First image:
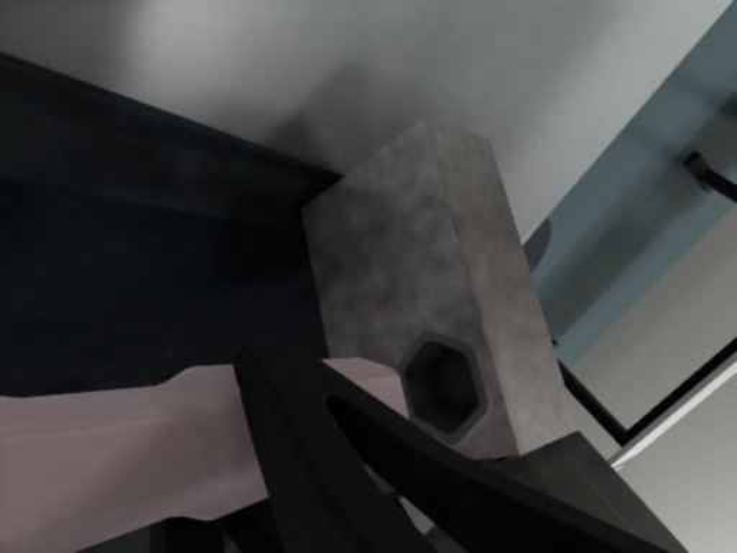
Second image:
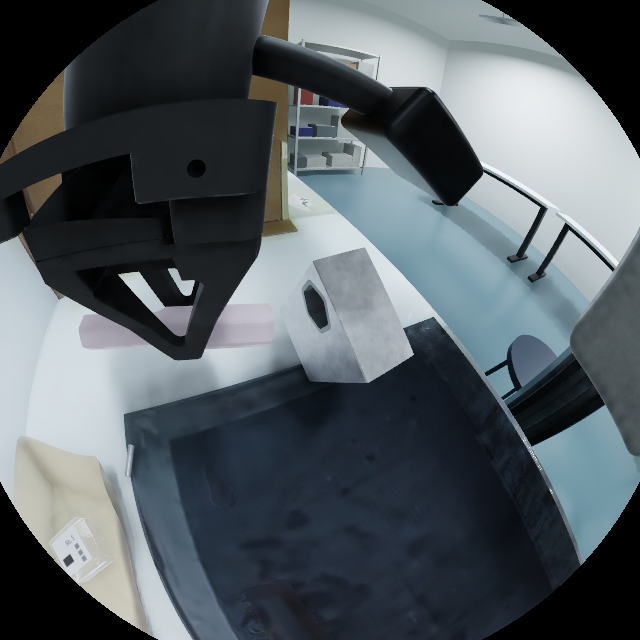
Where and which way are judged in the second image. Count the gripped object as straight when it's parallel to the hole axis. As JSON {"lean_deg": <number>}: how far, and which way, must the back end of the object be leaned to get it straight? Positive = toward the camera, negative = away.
{"lean_deg": 2}

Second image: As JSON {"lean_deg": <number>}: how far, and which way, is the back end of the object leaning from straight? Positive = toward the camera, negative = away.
{"lean_deg": -2}

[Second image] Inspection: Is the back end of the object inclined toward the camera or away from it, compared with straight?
The back end is inclined 2° away from the camera.

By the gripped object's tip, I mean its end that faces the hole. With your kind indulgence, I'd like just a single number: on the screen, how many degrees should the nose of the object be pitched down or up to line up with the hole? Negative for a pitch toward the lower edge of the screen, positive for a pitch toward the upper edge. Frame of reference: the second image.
+18°

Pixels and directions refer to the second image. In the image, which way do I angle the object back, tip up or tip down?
Tip up

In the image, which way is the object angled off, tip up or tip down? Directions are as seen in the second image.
Tip down

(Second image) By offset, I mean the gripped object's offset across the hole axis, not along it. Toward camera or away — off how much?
1 mm toward the camera.

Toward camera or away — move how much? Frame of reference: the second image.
1 mm away from the camera.

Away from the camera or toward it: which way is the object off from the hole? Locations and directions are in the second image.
toward
